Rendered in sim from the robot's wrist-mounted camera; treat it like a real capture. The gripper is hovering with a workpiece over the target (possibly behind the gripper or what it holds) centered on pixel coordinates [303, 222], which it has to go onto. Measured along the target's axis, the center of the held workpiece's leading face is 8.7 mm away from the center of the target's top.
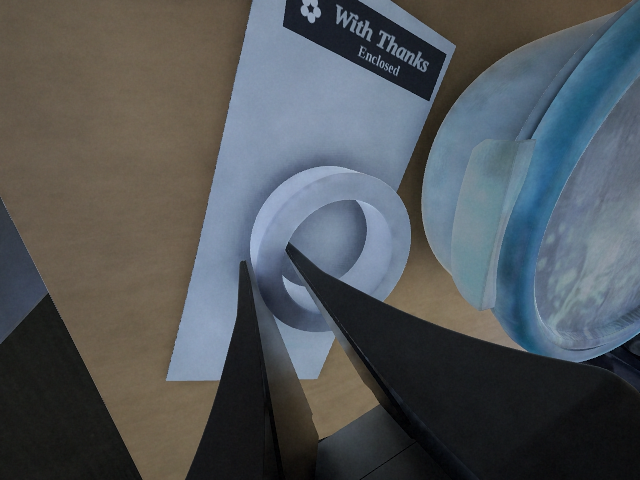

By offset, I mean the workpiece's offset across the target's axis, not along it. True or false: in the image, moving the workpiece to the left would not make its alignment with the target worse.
True
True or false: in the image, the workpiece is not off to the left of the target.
True
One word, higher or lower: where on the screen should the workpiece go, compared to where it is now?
higher
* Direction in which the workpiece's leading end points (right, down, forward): [-0.34, -0.36, 0.87]
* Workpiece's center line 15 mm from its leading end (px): x=332, y=252
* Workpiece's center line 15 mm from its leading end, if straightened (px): x=332, y=252
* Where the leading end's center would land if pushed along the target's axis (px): x=316, y=234
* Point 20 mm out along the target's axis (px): x=315, y=235
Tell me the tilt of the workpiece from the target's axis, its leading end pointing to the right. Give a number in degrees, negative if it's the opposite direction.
-1
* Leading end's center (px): x=321, y=240
